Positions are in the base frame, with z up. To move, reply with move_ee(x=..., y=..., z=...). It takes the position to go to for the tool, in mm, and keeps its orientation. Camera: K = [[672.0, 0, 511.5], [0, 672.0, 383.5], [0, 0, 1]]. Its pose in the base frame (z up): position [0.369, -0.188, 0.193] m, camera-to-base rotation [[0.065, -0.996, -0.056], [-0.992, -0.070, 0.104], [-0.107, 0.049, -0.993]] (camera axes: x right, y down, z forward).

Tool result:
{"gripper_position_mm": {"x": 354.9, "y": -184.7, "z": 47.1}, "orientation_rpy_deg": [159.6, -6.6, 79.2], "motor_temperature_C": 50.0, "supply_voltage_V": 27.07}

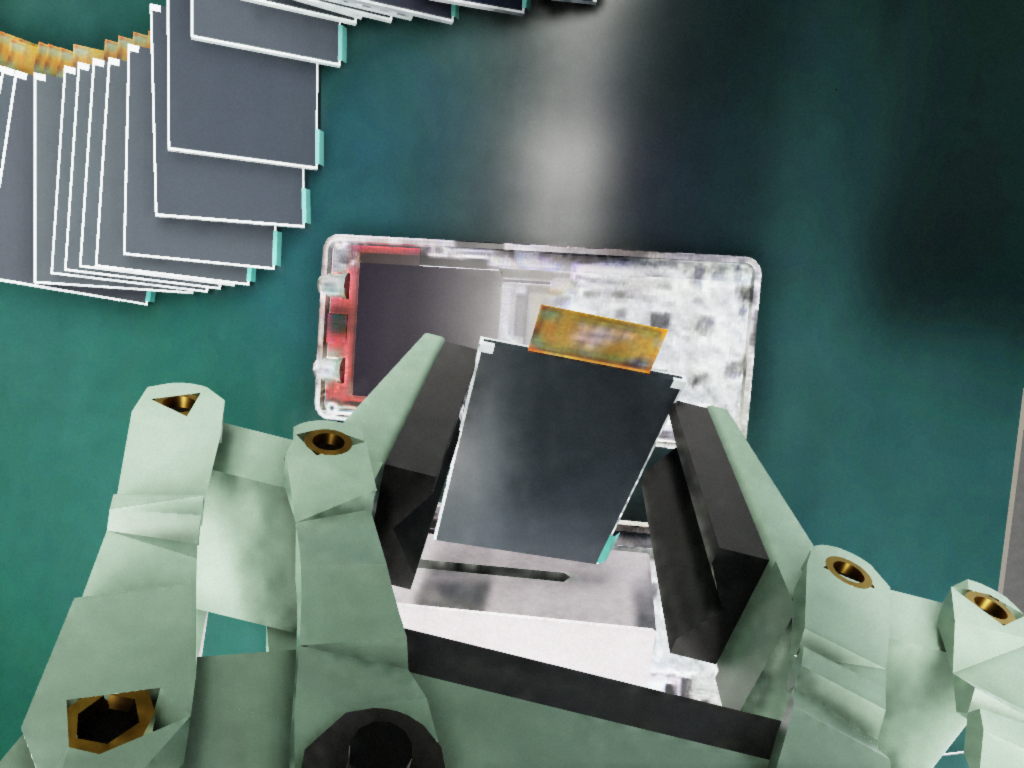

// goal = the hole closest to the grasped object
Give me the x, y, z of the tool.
{"x": 354.9, "y": -184.7, "z": 47.1}
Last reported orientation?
[159.6, -6.6, 79.2]
